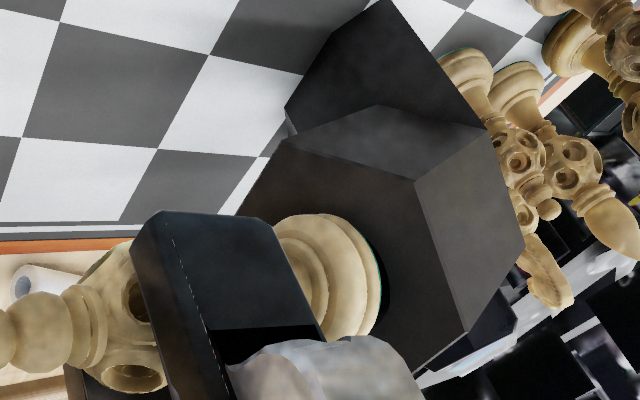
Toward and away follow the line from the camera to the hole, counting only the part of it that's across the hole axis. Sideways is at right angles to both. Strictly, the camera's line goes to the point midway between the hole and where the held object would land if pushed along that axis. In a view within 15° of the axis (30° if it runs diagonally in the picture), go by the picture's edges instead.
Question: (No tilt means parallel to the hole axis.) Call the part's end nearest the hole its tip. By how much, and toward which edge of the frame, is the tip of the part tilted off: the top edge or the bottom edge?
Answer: 18.7° toward the bottom edge
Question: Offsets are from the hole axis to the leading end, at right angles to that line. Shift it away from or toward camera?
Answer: Away
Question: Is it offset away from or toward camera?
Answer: Toward
